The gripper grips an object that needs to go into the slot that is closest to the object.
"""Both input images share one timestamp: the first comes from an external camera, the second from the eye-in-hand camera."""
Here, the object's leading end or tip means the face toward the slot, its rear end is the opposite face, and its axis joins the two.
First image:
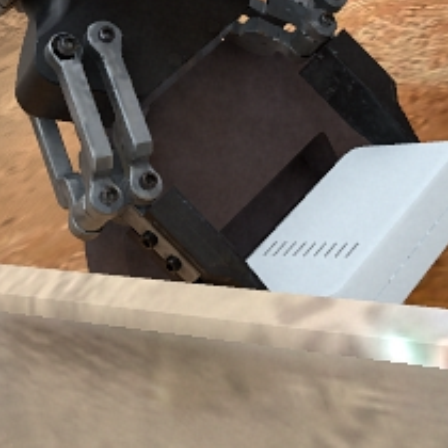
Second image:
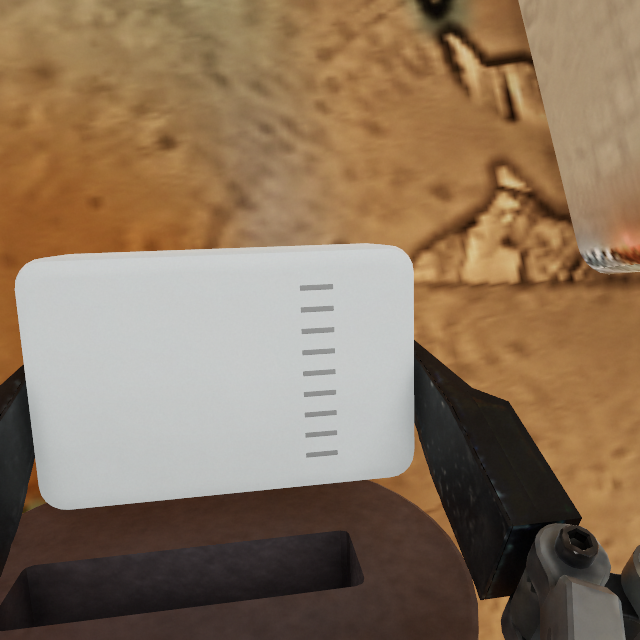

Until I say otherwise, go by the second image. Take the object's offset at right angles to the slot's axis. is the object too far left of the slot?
no
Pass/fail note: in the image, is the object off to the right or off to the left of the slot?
Off to the right
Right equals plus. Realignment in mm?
-13.0 mm
